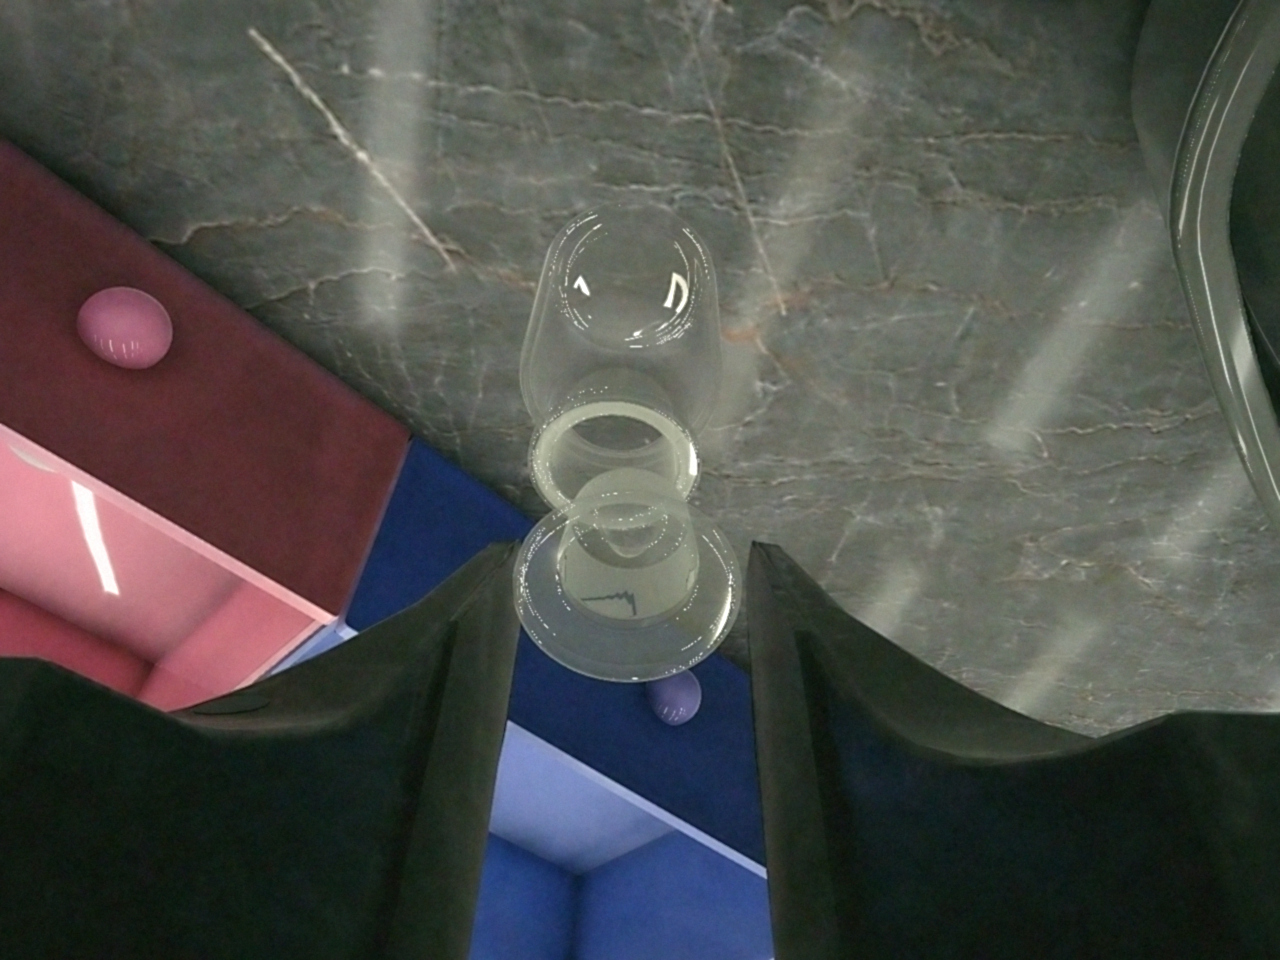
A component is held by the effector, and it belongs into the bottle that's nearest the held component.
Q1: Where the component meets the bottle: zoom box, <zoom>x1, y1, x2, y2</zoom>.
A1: <zoom>480, 360, 800, 680</zoom>
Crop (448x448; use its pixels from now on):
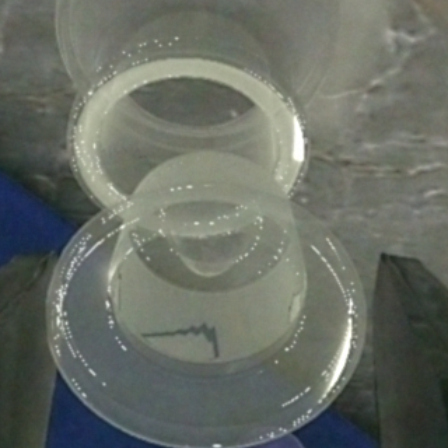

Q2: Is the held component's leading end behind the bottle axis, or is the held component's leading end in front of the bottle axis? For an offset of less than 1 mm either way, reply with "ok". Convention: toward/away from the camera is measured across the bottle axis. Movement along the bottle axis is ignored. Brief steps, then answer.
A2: Leading end at (209, 224), bottle at (188, 152)
Gap along the axis ≈ 11.2 mm
Pushed straight in, it lands at (212, 171)
Its miss has a component of 17.6 px away from the viewer
Scale that way ≈ 5.54 px/mm
Offset = 17.6 / 5.54 = 3.2 mm
So: Behind

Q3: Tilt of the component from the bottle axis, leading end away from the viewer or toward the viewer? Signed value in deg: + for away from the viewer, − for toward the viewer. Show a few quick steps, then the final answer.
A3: If it were straight, the component would be seen about 42° from end-on
It's seen about 32° from end-on
Its tail end leans 42 - 32 = 10° toward the viewer, so its leading end points away from the viewer
So: 10

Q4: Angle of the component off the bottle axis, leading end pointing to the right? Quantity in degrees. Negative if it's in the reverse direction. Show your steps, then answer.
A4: Leading end at (209, 224)
20 mm back along its center line: (206, 313)
If it were straight, that would be at (204, 335)
The difference has a component of 0.6 px to the right
At about 8.31 px/mm, that's 0.6 / 8.31 = 0.1 mm
Its tail end leans asin(0.1 / 20) = 0° that way
So: 0
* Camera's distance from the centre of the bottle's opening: 17.0 cm
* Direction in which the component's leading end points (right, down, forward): [0.01, -0.49, 0.87]
